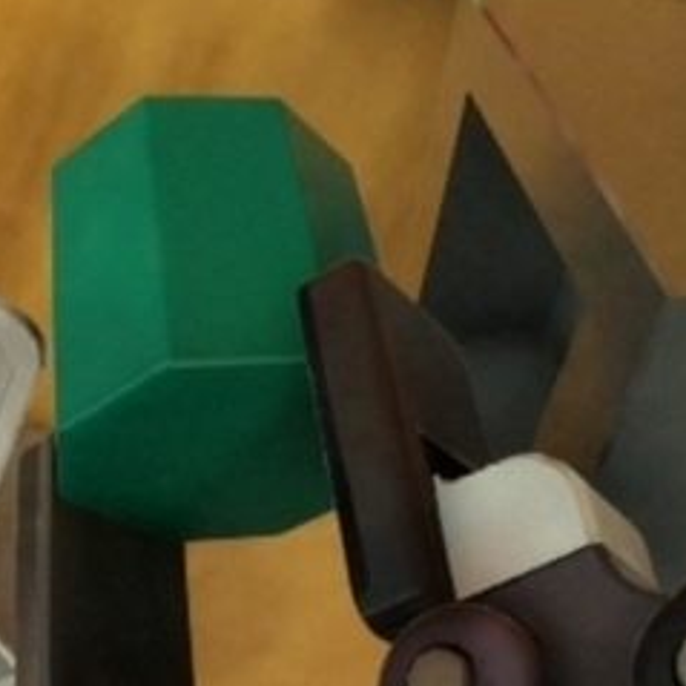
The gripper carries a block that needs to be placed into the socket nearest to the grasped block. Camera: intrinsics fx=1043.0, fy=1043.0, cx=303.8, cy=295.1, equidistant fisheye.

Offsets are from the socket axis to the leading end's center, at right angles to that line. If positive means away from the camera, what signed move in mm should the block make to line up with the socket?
-2.0 mm
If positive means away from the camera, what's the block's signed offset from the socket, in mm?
+2.0 mm
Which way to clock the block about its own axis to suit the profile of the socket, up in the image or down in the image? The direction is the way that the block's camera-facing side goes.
up
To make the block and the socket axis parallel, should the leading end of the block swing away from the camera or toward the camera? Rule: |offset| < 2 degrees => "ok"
toward
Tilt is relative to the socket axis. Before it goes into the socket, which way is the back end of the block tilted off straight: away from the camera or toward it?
The back end is tilted 3° toward the camera.
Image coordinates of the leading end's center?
(369, 318)
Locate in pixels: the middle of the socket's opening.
(478, 322)
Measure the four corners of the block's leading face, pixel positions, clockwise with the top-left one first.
(353, 153), (426, 407), (384, 494), (326, 252)
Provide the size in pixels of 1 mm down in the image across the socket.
8.3
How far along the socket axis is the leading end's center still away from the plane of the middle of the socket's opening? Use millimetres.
13.1 mm
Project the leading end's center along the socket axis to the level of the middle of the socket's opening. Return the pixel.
(472, 317)
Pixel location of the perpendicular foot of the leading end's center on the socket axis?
(373, 324)
